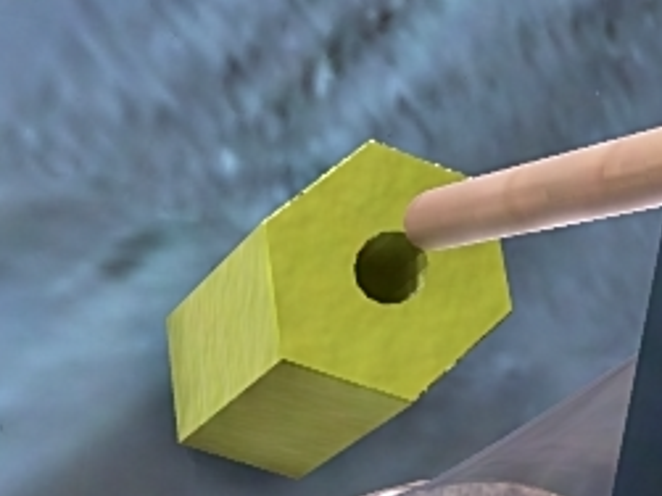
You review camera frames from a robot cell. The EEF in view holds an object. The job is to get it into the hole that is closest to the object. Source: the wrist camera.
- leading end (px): [431, 220]
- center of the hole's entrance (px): [391, 267]
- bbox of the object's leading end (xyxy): [402, 190, 461, 251]
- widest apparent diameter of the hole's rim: 76 px
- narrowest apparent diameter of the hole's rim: 72 px
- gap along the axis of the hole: 0.0251 m
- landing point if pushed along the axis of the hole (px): [363, 278]
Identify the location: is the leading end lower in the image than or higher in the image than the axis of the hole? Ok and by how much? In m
lower, 0.0020 m
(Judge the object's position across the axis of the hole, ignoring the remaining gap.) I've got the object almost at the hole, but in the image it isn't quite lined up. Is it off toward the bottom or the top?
bottom
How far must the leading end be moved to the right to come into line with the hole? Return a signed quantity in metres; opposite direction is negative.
0.0032
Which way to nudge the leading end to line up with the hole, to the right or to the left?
right
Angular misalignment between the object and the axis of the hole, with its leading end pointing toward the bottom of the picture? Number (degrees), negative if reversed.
-12.1
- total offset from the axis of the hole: 0.0037 m
